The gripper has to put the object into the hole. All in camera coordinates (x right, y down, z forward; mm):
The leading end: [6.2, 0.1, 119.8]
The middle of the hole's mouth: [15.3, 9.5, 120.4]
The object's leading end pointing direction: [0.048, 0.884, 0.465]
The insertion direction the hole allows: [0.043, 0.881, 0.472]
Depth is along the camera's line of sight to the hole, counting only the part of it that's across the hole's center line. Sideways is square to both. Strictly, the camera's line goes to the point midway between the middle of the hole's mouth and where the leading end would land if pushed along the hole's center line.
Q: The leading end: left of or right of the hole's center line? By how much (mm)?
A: left, 9 mm
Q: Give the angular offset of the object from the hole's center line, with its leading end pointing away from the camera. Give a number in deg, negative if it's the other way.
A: 0
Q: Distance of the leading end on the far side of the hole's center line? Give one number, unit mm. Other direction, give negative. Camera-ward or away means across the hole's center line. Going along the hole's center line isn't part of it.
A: 3
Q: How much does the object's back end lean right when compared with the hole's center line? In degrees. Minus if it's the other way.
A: 0
